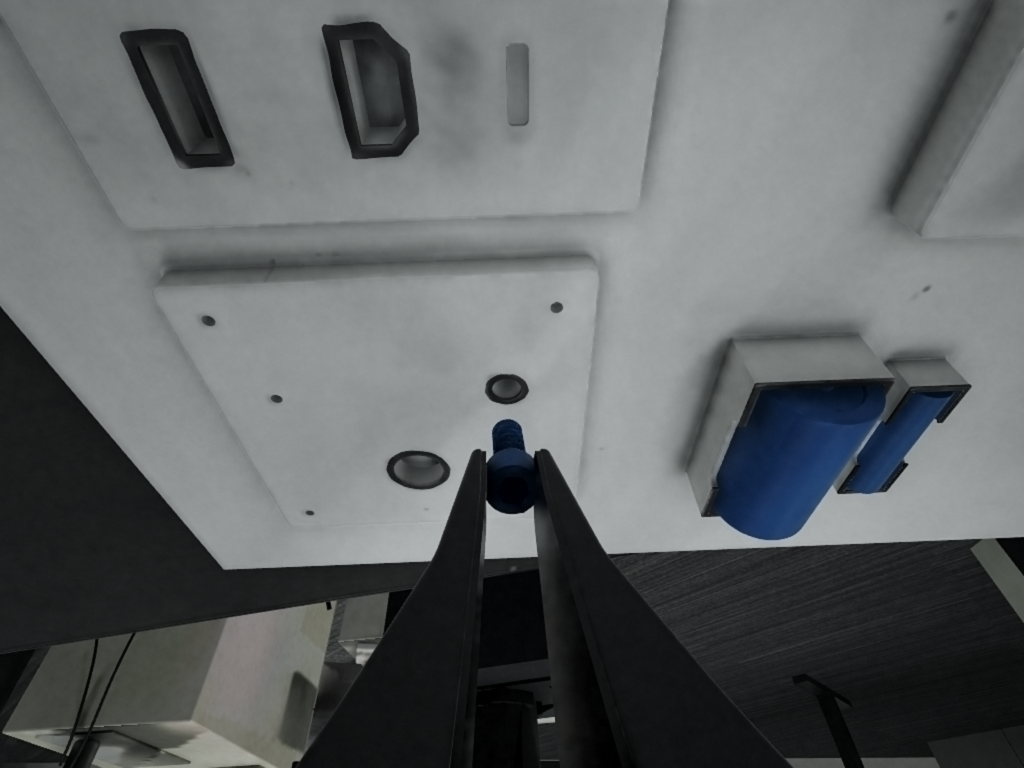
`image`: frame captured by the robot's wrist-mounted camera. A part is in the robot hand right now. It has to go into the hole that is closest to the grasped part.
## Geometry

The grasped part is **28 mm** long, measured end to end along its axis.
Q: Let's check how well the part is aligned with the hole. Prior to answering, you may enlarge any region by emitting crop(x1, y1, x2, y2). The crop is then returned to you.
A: crop(350, 330, 590, 570)
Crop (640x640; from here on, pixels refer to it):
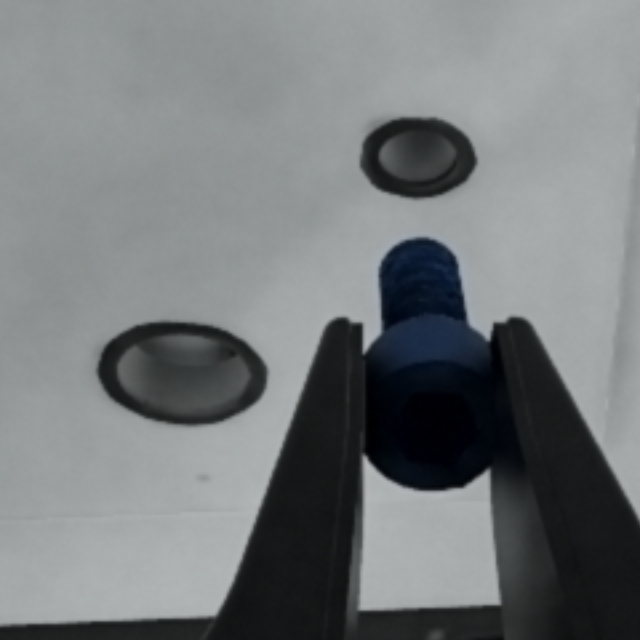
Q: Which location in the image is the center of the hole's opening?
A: [417, 159]
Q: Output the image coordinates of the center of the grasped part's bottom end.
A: [418, 272]
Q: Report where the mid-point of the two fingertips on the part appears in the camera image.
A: [418, 339]
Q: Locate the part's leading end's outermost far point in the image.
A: [420, 308]
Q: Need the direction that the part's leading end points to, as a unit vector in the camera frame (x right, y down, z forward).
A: [-0.03, -0.35, 0.94]
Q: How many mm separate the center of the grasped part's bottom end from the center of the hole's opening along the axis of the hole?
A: 18 mm
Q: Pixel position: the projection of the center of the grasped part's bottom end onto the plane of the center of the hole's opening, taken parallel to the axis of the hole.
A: [414, 147]
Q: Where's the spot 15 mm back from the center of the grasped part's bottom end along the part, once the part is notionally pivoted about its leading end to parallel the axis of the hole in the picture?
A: [422, 393]
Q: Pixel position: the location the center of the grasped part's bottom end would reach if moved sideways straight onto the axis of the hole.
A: [421, 283]
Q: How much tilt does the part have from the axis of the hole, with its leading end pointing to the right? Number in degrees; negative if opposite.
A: -1
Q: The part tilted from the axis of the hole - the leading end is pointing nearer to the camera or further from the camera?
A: further
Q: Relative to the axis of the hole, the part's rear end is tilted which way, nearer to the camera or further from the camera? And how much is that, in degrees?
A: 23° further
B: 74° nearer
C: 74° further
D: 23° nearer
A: D
